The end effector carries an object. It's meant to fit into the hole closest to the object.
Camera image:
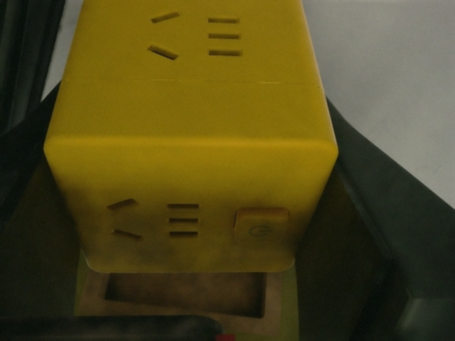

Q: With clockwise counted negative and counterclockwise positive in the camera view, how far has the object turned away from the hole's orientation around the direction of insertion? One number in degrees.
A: +8°
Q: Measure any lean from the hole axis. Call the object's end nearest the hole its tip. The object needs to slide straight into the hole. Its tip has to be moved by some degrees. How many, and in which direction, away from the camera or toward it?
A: 8 degrees, away from the camera.
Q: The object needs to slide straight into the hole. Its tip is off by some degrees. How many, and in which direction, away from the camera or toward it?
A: 8 degrees, toward the camera.
